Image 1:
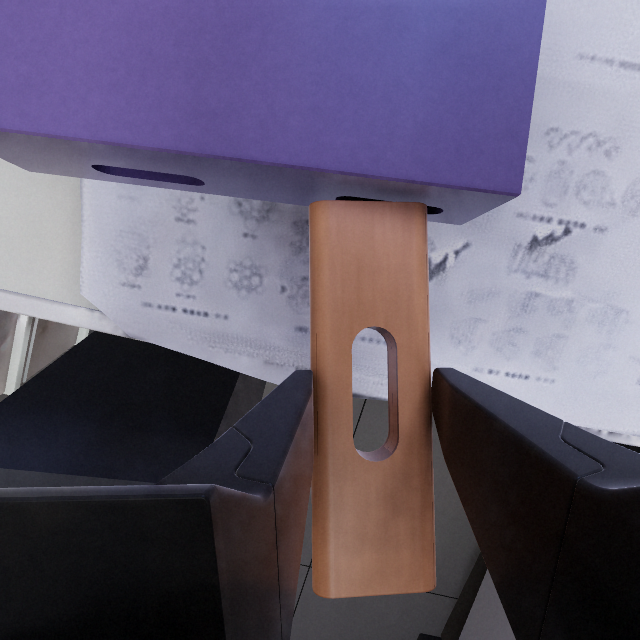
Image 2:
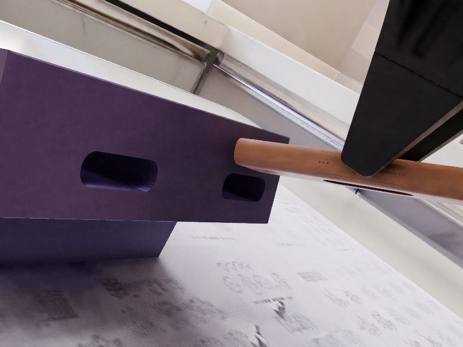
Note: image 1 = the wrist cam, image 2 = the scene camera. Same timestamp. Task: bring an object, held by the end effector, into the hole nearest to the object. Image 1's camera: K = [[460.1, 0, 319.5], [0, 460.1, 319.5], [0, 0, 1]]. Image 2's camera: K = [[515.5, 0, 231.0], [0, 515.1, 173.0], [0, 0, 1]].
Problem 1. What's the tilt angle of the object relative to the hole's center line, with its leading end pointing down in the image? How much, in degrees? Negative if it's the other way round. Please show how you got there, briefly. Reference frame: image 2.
Leading end at (251, 155)
50 mm back along its center line: (385, 176)
If it were straight, that would be at (377, 189)
The difference has a component of 16.0 px up in the image
At about 3.07 px/mm, that's 16.0 / 3.07 = 5.2 mm
Its rear end leans asin(5.2 / 50) = 6° that way, so its leading end points down in the image
=> 6

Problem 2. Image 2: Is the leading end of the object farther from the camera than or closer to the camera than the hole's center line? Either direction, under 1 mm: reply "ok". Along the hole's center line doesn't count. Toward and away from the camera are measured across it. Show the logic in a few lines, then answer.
Image 2: leading end at (251, 155), hole at (244, 188)
Image 1: leading end at (367, 207), hole at (389, 205)
Let g be the gap along the axis, d the offset away from image 2's camera, and s the offset downward in image 2
s ≈ -12.7 mm
In image 2 it looks -1.2 mm out along the axis: 0.84 g + 0.55 d + 0.02 s = -1.2
In image 1 it looks -5.0 mm across the axis (right is positive): 0.98 d - 0.21 s = -5.0
Solving: g = 4.0 mm, d = -7.8 mm
=> closer

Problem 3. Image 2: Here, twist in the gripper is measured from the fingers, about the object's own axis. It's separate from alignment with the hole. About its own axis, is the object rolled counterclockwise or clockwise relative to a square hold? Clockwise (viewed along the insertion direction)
clockwise

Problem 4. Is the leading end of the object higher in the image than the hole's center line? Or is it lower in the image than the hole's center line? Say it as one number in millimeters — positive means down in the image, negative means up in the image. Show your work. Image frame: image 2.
Leading end at (251, 155), hole at (244, 188)
Gap along the axis ≈ 4.0 mm
Pushed straight in, it lands at (243, 153)
Its miss has a component of 32.8 px up in the image
Scale that way ≈ 2.58 px/mm
Offset = 32.8 / 2.58 = 12.7 mm
=> -12.7

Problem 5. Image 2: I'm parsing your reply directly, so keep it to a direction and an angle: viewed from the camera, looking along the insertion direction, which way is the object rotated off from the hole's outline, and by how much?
clockwise 4°

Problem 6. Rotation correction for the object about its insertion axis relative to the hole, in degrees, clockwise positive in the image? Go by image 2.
-4

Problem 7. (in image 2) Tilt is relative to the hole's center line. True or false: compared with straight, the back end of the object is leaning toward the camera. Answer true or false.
false

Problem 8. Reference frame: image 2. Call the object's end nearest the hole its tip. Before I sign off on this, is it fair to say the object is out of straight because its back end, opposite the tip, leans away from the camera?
Yes
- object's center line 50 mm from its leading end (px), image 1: (371, 414)
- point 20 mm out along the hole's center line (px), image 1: (380, 278)
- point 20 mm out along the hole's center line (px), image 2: (287, 201)
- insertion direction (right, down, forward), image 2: [-0.78, -0.24, 0.57]
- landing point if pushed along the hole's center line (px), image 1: (369, 190)

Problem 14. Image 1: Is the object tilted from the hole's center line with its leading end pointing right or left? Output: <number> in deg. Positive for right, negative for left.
-8

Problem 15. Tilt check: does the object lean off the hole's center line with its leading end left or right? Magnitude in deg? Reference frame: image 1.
left, 8 degrees

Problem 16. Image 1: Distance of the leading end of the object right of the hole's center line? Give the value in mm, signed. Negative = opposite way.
-5.3

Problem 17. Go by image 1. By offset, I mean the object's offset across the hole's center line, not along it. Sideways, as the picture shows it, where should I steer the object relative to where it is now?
Further right
